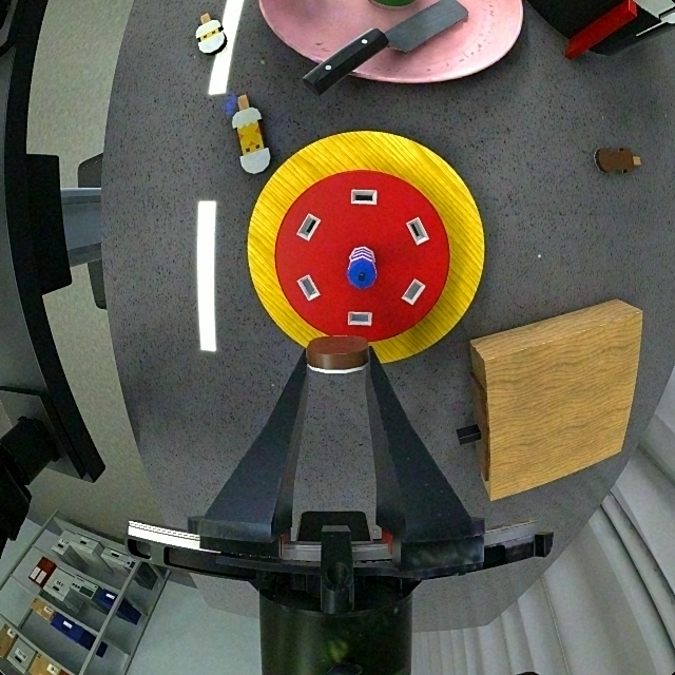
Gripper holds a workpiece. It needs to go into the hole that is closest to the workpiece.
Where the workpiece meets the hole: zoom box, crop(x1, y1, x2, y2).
crop(300, 270, 410, 380)
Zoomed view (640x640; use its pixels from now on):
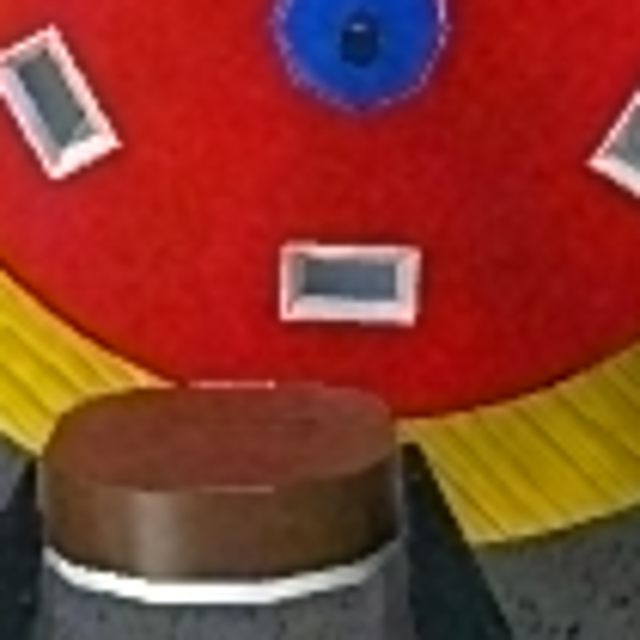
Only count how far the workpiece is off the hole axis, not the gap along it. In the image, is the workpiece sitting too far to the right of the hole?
No
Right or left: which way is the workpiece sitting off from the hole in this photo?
left
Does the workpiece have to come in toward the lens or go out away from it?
in
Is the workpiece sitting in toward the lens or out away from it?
out
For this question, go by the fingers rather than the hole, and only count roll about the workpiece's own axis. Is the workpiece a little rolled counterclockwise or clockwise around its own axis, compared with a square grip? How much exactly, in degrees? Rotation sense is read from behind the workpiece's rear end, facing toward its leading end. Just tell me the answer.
counterclockwise, 3°
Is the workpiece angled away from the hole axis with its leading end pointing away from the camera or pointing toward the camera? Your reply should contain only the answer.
away
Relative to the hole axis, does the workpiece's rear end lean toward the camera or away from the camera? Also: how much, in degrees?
toward, 9°
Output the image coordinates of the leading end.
x=238, y=390
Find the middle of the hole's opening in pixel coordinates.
x=349, y=283
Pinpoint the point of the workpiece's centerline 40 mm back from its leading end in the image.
x=218, y=510
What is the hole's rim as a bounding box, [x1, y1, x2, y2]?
[292, 254, 407, 312]
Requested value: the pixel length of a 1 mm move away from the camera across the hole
9.2
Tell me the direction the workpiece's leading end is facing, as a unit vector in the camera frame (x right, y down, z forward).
[0.04, -0.21, 0.98]
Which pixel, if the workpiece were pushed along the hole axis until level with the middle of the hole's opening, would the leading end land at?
x=254, y=297
